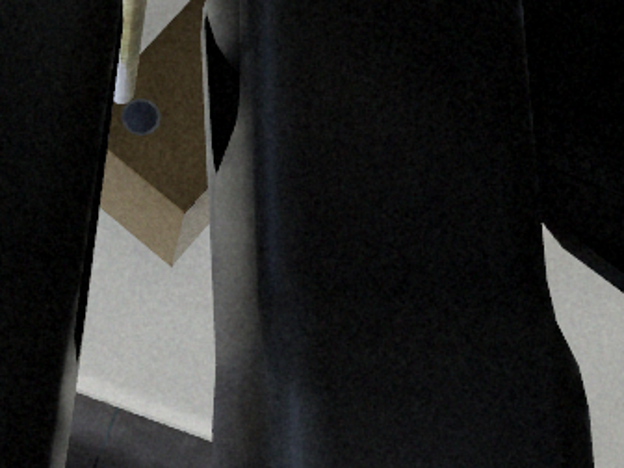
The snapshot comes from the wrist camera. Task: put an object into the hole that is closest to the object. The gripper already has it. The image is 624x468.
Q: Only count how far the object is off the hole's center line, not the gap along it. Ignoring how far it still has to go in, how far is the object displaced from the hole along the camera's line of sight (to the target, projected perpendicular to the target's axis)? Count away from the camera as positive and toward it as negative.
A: -4 mm
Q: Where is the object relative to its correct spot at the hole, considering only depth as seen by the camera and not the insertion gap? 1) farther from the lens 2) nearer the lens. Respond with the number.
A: 2
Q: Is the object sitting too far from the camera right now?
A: No
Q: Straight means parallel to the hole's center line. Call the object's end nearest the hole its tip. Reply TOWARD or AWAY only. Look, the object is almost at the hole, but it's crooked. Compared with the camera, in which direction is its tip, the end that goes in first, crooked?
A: AWAY
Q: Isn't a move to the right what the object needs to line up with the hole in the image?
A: Yes
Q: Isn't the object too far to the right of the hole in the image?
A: No
